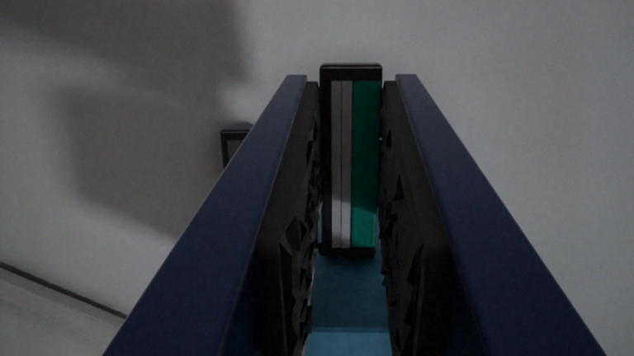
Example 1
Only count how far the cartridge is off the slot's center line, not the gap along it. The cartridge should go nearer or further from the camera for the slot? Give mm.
Further, 2 mm.
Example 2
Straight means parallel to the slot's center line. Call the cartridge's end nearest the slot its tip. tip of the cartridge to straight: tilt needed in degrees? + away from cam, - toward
-2°
